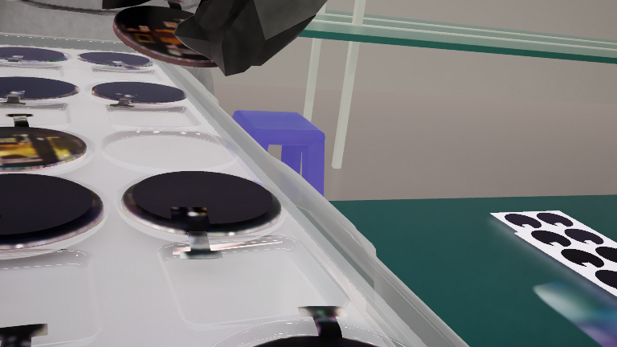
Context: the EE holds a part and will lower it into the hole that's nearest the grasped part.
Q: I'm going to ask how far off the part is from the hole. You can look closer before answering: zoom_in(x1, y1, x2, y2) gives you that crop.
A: zoom_in(30, 0, 260, 230)
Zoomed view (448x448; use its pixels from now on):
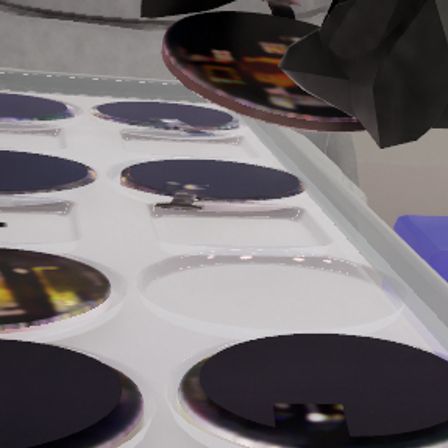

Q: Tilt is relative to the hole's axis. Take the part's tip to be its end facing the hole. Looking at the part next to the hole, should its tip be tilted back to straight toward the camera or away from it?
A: Its tip should be tilted back toward the camera.

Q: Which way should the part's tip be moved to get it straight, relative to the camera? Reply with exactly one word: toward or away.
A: toward

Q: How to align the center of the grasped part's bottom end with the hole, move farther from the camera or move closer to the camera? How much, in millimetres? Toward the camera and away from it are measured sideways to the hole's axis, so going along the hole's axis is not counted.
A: closer, 13.8 mm

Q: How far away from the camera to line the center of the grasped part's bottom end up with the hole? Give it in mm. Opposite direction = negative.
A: -13.8

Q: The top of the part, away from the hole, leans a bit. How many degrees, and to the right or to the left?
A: 7° to the right

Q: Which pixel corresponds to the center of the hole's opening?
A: [274, 285]

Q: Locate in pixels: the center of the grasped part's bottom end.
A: [287, 76]

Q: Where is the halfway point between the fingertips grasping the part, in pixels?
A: [288, 79]

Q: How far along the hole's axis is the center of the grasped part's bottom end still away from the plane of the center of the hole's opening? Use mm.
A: 36.9 mm

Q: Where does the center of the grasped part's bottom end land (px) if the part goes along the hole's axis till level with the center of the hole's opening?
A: [278, 264]

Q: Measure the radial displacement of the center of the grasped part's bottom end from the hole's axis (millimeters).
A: 13.8 mm
